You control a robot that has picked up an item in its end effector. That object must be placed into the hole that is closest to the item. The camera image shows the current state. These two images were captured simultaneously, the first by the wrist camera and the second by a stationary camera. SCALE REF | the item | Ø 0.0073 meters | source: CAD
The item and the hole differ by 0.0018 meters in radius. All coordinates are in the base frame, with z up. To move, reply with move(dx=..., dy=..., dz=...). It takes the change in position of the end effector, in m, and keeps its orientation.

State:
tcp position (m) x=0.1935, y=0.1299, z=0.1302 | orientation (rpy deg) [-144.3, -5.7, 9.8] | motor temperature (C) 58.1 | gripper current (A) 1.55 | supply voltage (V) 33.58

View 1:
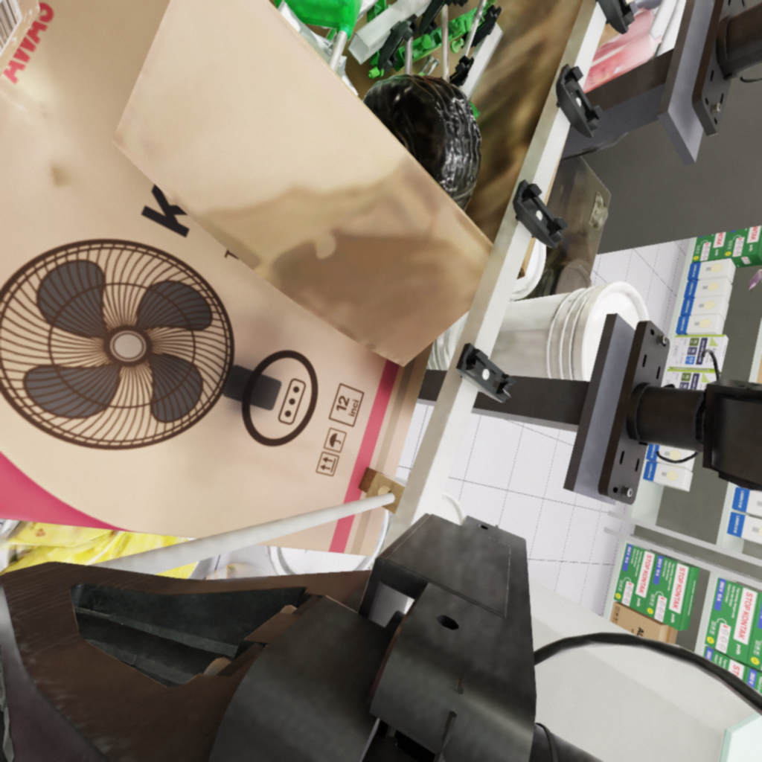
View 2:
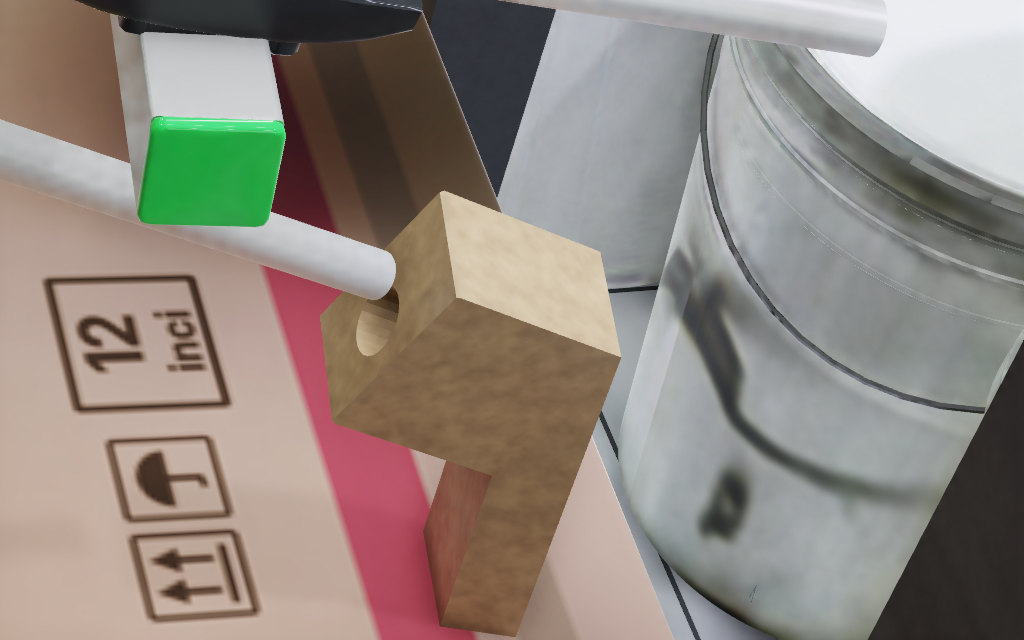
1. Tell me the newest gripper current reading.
1.55 A
